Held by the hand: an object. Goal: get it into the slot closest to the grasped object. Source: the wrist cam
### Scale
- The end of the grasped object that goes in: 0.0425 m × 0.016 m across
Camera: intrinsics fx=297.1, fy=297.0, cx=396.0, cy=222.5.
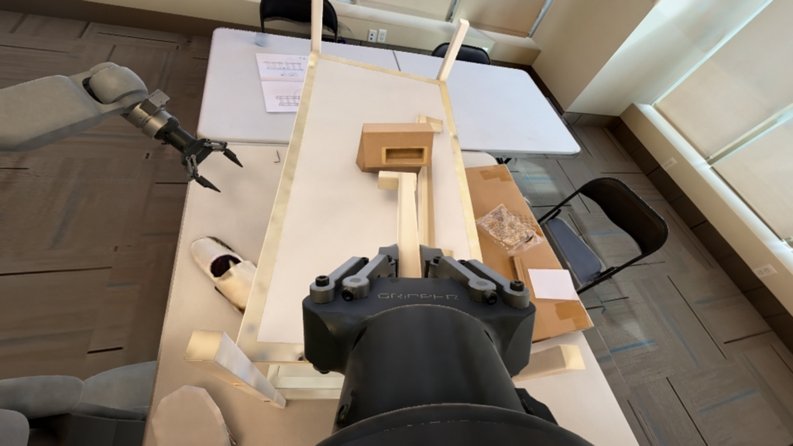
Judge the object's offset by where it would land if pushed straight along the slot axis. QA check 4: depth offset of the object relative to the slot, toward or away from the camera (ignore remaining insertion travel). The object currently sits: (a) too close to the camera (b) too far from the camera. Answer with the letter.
b
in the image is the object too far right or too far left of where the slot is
too far left
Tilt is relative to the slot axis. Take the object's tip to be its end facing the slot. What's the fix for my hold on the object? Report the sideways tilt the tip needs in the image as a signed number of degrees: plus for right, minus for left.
-4°
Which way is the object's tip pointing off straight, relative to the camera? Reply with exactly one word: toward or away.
away
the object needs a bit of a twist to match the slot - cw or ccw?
ccw
